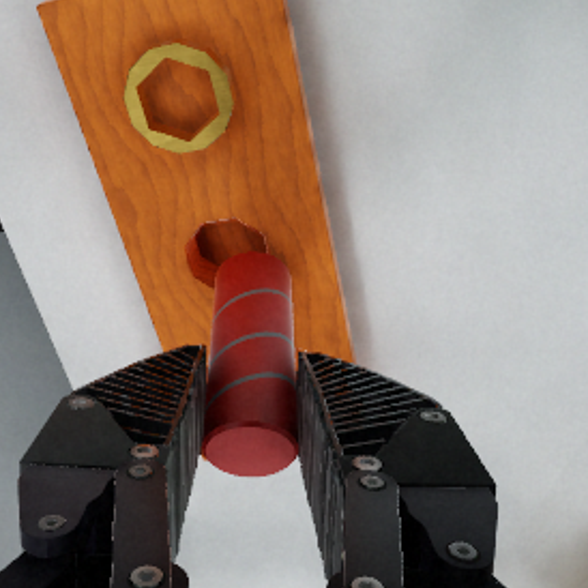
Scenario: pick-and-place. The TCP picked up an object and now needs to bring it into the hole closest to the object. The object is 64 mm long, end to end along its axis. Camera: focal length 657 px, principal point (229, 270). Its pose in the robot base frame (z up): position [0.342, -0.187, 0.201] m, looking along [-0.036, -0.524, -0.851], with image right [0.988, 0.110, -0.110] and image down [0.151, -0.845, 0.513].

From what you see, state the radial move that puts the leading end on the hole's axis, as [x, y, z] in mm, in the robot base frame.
[-9.2, 3.6, 0.0]
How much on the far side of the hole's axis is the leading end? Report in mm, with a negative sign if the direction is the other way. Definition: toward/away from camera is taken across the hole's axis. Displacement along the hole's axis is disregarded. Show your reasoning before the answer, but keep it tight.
Leading end at (253, 278), hole at (227, 257)
Gap along the axis ≈ 4.6 mm
Pushed straight in, it lands at (254, 271)
Its miss has a component of 8.7 px farther from the camera
Scale that way ≈ 2.65 px/mm
Offset = 8.7 / 2.65 = 3.3 mm
Answer: +3.3
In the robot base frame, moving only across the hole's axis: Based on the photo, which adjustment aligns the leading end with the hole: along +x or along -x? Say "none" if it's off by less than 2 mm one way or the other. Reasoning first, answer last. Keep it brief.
Move right ≈ -9.3 mm, along [1.00, -0.04, 0.00]
Move farther from the camera ≈ -3.3 mm, along [-0.04, -1.00, 0.00]
x: -9.3 × 1.0 + -3.3 × -0.04 = -9.2 mm
Answer: -x
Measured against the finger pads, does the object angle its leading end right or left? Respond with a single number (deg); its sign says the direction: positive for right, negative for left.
0
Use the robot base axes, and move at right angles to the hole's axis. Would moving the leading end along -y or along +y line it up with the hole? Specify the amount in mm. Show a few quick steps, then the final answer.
Move right ≈ -9.3 mm, along [1.00, -0.04, 0.00]
Move farther from the camera ≈ -3.3 mm, along [-0.04, -1.00, 0.00]
y: -9.3 × -0.04 + -3.3 × -1.0 = 3.7 mm
Answer: +y, 3.7 mm
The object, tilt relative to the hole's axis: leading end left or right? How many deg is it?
Left, 5°
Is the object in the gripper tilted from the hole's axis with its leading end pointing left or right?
Left
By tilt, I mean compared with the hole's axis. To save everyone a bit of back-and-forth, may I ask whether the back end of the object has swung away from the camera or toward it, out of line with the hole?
Away
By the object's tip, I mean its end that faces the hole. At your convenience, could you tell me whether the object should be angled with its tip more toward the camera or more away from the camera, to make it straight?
Away
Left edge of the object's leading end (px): (215, 274)
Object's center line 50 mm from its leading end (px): (251, 406)
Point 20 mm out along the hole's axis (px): (220, 290)
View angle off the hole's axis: 31°
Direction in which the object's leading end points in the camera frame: [0.04, -0.66, 0.75]
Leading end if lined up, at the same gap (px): (226, 264)
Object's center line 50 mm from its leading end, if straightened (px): (237, 381)
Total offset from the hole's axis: 9.9 mm
